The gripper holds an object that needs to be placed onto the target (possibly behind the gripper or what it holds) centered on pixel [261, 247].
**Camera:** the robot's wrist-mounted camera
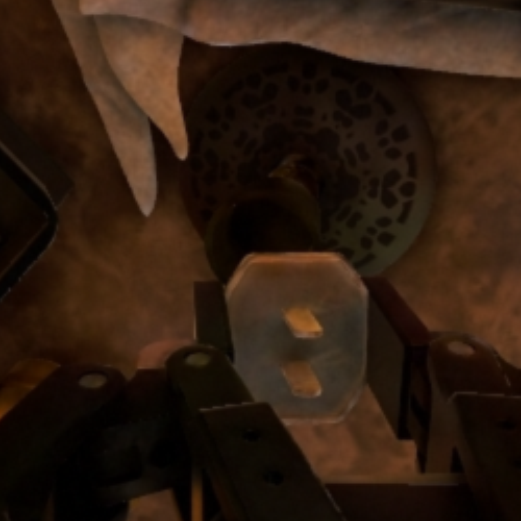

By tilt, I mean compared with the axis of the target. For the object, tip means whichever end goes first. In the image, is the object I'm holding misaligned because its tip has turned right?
No
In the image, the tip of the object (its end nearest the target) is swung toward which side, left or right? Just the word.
left
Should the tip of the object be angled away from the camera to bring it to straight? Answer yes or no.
no
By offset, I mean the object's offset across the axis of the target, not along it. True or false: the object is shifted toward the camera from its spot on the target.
False
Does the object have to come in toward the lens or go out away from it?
in
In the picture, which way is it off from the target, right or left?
right
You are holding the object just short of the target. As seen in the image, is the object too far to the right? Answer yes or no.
Yes
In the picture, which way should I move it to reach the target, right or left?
left
